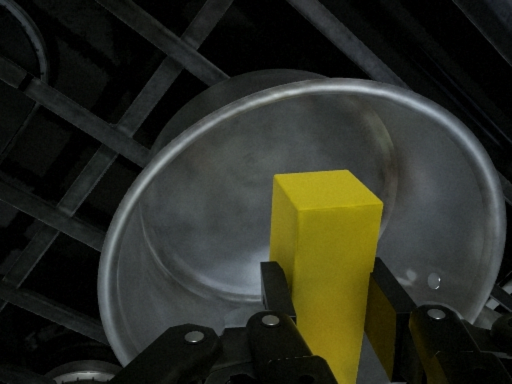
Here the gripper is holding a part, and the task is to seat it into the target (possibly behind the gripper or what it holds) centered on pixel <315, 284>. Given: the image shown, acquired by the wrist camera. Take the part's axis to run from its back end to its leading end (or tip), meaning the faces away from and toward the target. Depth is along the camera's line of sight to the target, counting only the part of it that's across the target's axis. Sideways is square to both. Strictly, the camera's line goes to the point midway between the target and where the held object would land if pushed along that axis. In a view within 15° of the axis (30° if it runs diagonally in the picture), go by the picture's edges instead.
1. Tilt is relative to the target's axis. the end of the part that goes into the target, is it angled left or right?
left
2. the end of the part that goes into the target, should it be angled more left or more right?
right
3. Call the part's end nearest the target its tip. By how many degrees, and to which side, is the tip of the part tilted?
4° to the left
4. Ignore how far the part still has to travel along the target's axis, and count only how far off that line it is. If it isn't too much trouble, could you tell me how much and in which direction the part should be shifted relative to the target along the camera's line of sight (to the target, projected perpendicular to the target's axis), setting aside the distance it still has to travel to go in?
9.2 mm away from the camera
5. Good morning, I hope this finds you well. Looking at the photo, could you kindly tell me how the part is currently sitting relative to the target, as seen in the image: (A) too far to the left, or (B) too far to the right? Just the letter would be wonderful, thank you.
A
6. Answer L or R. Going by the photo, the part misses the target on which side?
L
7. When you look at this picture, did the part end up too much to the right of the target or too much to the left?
left
